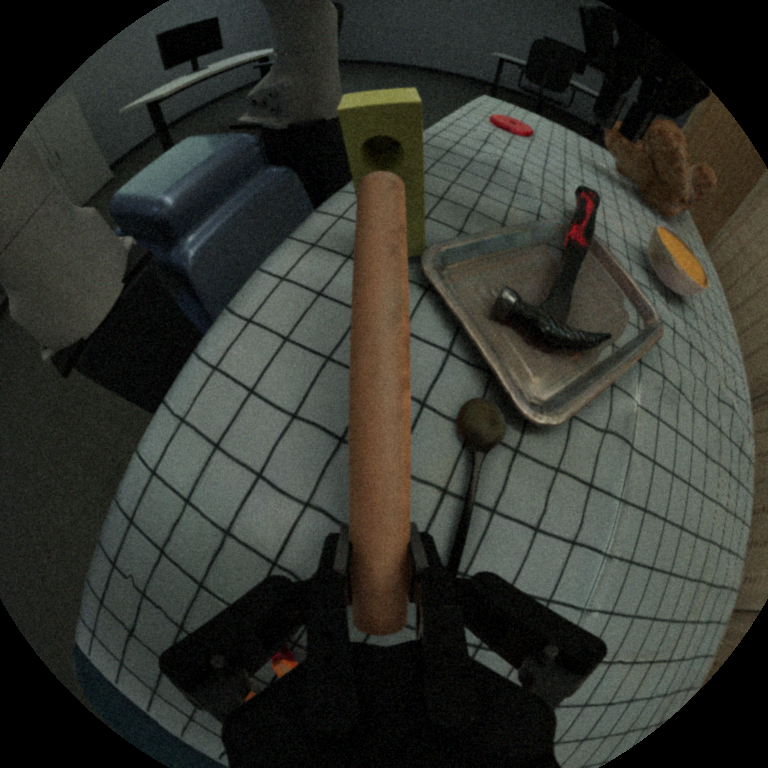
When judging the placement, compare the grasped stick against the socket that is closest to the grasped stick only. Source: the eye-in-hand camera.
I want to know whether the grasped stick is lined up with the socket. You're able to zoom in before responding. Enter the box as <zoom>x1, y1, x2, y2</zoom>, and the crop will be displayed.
<zoom>240, 110, 530, 400</zoom>
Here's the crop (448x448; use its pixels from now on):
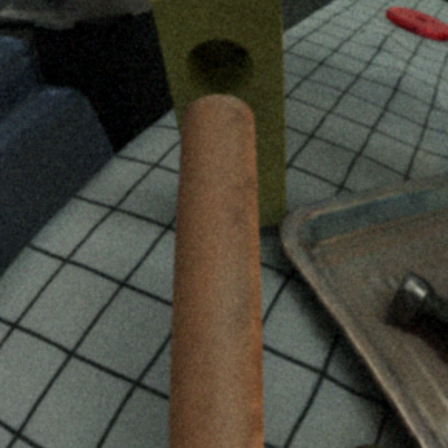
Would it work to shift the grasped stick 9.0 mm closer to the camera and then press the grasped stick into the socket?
No. Swing the grasped stick's rear end 13° closer to the camera, pivoting on its leading end. Then make that move, and push it straight in.
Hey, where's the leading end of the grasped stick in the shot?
(218, 117)
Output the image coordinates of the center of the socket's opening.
(218, 68)
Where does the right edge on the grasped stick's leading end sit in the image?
(254, 118)
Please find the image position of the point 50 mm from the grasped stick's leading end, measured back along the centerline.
(217, 219)
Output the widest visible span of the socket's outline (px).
69 px
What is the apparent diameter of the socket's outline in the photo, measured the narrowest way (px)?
57 px
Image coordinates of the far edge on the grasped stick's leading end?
(218, 140)
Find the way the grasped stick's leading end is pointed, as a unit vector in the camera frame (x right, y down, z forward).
[0.00, -0.99, 0.15]
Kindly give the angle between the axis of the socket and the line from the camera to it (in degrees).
25°
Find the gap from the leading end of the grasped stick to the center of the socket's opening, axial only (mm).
28.9 mm
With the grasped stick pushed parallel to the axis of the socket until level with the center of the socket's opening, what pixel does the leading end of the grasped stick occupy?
(218, 85)
